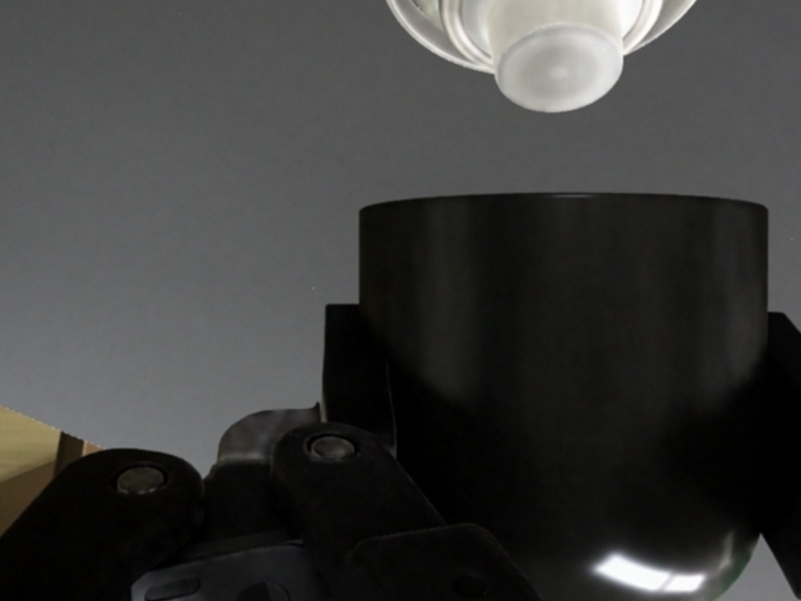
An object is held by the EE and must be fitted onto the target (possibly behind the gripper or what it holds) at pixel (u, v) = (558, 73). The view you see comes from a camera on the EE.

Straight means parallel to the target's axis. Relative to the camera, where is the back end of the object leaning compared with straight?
Away from the camera
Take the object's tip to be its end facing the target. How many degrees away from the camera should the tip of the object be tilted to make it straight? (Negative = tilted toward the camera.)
31.1°
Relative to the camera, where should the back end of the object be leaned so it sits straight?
Toward the camera
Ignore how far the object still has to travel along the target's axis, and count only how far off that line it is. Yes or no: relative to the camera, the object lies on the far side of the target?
Yes
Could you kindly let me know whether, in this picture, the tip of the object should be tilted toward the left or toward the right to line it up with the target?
The tip should be tilted toward the left.
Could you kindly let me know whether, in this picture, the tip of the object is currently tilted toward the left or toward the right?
The tip is tilted toward the right.
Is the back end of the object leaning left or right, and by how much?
Left, 6.0°
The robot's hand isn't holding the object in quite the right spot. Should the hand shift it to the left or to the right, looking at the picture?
It should shift it to the right.
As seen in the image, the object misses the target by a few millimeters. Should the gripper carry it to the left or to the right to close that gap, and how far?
To the right, 2.0 mm
